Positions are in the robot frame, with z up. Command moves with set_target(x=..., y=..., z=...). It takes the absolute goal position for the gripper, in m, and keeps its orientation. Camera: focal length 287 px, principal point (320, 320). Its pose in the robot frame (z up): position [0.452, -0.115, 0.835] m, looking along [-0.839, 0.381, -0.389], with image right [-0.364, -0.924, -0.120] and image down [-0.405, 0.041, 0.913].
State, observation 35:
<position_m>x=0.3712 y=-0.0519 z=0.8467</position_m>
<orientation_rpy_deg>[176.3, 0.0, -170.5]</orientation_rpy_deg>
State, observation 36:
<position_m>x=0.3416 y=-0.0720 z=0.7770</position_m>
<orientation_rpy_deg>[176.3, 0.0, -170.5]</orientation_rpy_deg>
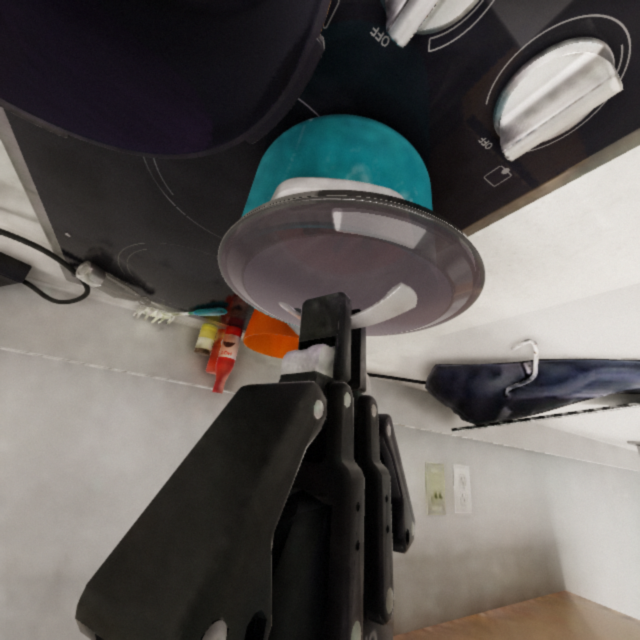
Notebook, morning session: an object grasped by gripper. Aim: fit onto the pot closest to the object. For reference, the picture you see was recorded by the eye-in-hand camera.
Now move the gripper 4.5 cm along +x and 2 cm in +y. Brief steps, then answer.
Now at x=0.3416 y=-0.0720 z=0.7770
Move by x=0.0450 y=0.0200 z=0.0000
x: 0.3416 + 0.0450 = 0.3866
y: -0.0720 + 0.0200 = -0.0520
z: 0.7770 + 0.0000 = 0.7770
=> set_target(x=0.3866, y=-0.0520, z=0.7770)
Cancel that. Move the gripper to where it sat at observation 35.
set_target(x=0.3712, y=-0.0519, z=0.8467)
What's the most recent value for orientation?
[176.3, 0.0, -170.5]
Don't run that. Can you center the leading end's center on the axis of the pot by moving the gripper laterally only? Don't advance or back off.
set_target(x=0.3280, y=-0.0570, z=0.7770)
